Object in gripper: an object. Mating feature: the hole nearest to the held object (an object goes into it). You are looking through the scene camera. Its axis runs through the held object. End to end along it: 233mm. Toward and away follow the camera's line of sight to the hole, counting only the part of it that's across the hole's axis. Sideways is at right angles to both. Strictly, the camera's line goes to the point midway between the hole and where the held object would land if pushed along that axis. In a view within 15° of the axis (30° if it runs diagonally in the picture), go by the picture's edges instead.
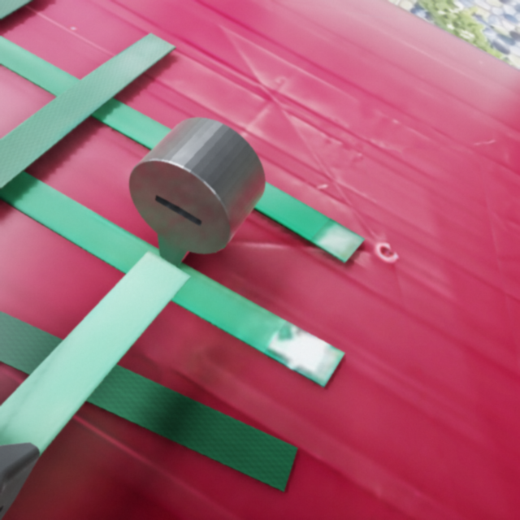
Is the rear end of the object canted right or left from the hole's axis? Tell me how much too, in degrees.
left, 3°
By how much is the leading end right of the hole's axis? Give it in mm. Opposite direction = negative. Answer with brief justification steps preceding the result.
Leading end at [169, 263], hole at [178, 210]
Gap along the axis ≈ 21.8 mm
Pushed straight in, it lands at [204, 220]
Its miss has a component of 26.5 px right
Scale that way ≈ 2.94 px/mm
Offset = 26.5 / 2.94 = 9.0 mm
Final answer: 9.0
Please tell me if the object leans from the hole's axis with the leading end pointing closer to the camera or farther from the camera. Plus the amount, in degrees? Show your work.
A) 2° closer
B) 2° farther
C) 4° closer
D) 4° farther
Leading end at [169, 263]
50 mm back along its center line: [63, 382]
If it were straight, that would be at [67, 391]
The difference has a component of 4.1 px closer to the camera
At about 1.09 px/mm, that's 4.1 / 1.09 = 3.8 mm
Its rear end leans asin(3.8 / 50) = 4° that way, so its leading end points farther from the camera
Final answer: D
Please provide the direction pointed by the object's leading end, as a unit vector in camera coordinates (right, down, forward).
[0.44, -0.61, 0.66]
